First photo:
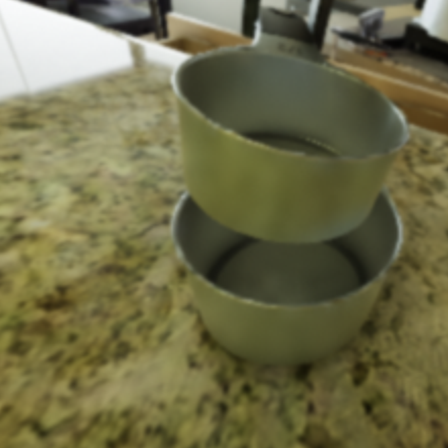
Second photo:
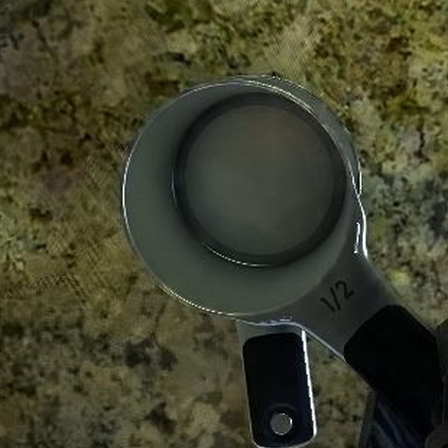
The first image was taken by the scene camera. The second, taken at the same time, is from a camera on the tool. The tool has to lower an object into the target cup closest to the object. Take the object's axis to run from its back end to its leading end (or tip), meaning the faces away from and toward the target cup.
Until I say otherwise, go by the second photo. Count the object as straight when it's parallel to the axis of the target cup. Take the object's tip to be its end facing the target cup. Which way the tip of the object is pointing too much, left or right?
It points too much to the right.

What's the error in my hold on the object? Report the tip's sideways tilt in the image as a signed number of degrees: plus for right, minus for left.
5°

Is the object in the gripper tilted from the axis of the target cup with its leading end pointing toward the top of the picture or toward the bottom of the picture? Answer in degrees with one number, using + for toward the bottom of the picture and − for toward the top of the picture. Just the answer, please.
-4

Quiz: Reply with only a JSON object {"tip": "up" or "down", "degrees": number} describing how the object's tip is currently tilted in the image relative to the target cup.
{"tip": "up", "degrees": 4}

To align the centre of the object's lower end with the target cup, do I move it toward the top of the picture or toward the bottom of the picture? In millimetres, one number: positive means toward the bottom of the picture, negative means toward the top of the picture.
2

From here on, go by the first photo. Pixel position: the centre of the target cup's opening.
(296, 213)

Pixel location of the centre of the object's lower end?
(285, 180)

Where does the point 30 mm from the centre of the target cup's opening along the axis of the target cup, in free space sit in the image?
(301, 148)

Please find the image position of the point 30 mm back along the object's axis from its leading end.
(300, 107)

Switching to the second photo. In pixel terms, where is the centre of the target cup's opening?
(252, 182)

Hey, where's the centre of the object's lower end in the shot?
(258, 180)

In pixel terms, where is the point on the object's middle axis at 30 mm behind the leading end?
(238, 197)

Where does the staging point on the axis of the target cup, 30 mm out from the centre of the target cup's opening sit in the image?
(240, 192)

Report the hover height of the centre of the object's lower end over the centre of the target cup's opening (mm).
15 mm

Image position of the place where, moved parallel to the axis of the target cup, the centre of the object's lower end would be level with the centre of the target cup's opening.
(263, 176)

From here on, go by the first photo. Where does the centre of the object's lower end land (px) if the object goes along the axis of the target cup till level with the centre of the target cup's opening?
(284, 211)
